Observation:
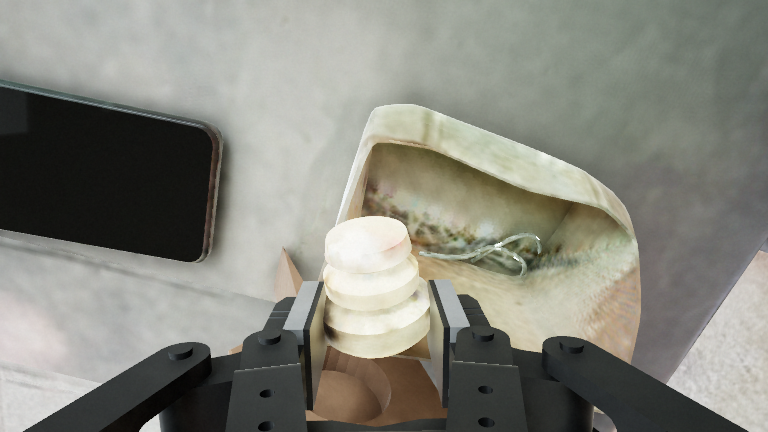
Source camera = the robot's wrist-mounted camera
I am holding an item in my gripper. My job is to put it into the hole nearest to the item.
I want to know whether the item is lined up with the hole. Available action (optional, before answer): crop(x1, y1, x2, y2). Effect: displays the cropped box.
crop(230, 122, 540, 432)
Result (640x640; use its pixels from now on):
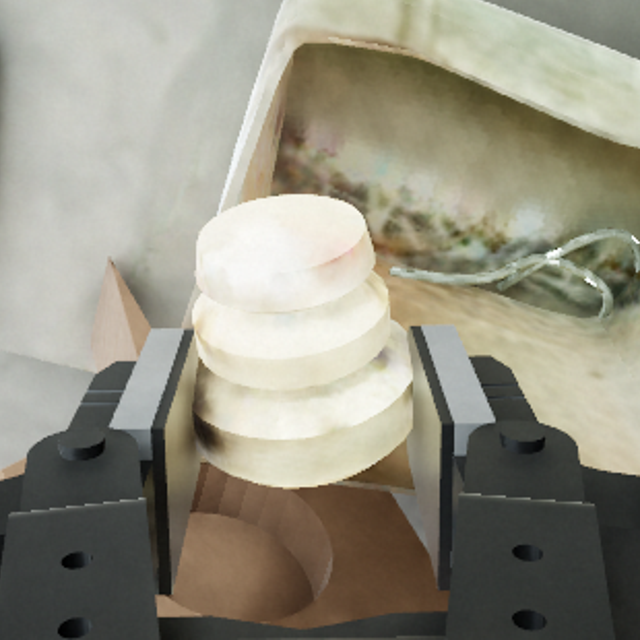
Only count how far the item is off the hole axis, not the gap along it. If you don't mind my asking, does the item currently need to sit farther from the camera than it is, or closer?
farther
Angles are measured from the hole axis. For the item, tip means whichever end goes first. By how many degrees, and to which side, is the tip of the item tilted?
20° to the right
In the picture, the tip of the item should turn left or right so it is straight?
left
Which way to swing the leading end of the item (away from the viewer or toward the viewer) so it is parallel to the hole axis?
toward
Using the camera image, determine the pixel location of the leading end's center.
(306, 427)
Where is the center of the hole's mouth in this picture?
(231, 536)
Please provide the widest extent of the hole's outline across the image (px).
212
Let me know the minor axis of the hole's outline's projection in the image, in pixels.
151
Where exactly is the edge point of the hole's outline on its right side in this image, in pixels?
(332, 570)
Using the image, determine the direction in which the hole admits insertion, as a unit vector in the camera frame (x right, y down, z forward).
[-0.26, 0.87, 0.41]
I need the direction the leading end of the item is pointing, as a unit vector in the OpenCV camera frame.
[0.10, 0.90, 0.42]
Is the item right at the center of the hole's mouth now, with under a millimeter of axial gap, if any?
no
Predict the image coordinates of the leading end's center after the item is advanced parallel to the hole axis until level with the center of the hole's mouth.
(239, 629)
